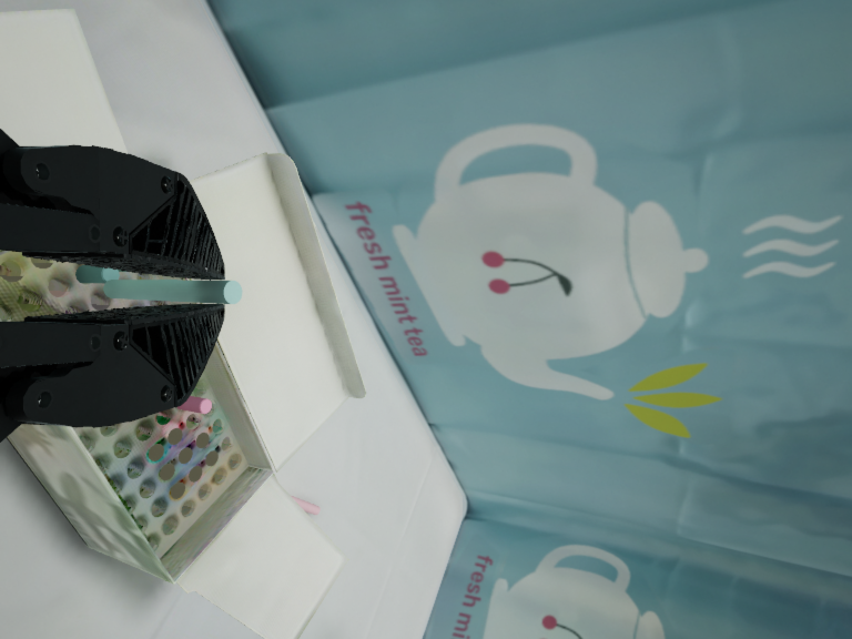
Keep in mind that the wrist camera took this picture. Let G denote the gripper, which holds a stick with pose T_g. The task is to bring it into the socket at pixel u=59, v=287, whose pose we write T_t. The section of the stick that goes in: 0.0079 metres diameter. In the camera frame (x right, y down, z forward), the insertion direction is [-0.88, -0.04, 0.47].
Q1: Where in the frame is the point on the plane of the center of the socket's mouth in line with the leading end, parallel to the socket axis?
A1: [77, 288]
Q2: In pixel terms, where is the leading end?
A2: [112, 289]
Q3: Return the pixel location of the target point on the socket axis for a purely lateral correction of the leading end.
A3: [94, 288]
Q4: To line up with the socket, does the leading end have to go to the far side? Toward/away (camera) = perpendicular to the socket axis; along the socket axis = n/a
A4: No
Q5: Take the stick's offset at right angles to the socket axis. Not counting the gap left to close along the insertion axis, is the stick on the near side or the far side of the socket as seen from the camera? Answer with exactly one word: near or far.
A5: far
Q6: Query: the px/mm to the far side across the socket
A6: 2.5
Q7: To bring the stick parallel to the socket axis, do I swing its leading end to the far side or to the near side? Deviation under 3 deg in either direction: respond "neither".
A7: neither
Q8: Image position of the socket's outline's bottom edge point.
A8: [59, 297]
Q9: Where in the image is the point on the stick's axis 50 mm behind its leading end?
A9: [193, 291]
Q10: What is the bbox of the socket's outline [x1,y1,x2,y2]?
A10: [48, 277, 70, 297]
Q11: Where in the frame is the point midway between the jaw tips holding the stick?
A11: [212, 291]
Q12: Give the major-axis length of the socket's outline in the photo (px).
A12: 23 px
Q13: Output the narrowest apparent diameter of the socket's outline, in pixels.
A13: 20 px
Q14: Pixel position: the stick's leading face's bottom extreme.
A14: [112, 298]
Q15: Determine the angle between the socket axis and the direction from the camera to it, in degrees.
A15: 27 deg
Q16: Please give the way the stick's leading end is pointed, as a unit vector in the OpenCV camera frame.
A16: [-0.89, -0.04, 0.45]
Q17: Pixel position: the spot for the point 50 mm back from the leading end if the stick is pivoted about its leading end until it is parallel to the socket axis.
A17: [191, 291]
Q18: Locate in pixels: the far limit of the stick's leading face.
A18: [121, 289]
